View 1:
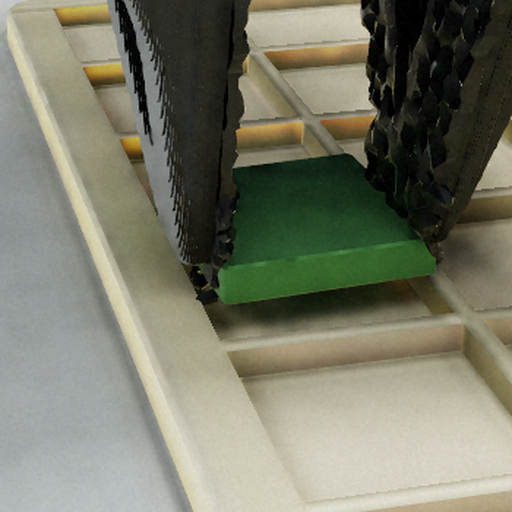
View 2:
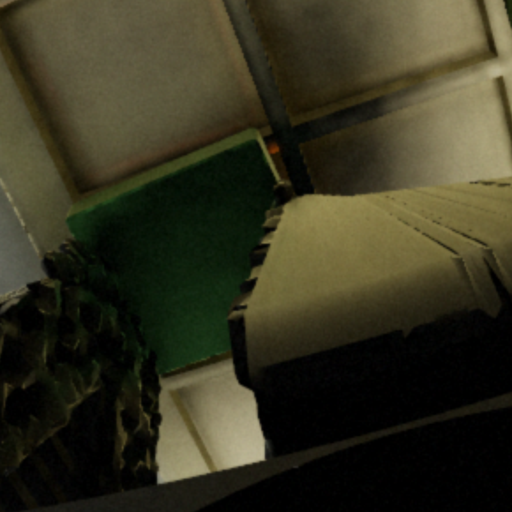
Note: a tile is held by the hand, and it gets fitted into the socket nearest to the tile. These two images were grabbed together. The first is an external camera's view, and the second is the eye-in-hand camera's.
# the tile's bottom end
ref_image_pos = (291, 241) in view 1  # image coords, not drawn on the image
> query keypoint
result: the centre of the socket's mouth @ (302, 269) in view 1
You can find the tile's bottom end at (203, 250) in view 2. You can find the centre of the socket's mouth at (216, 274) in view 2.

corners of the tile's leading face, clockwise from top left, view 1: (158, 211), (349, 185), (437, 274), (224, 306)
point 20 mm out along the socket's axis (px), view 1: (308, 113)
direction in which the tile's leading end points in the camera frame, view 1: [0.02, 0.93, 0.37]
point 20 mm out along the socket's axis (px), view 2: (212, 363)
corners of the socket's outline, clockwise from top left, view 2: (80, 220), (279, 150), (343, 325), (161, 379)
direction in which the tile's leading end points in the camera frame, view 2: [0.05, -0.46, 0.88]
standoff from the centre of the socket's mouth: 1.4 mm
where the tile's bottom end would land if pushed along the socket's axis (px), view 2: (204, 245)
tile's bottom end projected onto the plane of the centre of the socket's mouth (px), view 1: (291, 251)

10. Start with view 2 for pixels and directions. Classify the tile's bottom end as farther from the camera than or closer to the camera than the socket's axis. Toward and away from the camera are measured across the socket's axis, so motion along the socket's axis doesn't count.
closer

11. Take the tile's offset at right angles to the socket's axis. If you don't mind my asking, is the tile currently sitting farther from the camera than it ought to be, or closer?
closer

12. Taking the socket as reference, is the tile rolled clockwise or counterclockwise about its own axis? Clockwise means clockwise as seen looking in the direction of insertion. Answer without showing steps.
counterclockwise

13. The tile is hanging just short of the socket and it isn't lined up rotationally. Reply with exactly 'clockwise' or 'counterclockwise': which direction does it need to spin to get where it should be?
clockwise

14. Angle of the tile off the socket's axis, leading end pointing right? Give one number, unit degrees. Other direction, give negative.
1

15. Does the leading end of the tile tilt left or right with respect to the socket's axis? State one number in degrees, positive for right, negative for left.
1

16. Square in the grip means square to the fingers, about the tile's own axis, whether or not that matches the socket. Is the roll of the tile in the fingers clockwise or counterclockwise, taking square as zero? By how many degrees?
5° counterclockwise

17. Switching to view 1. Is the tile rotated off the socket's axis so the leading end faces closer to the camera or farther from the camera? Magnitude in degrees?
0°
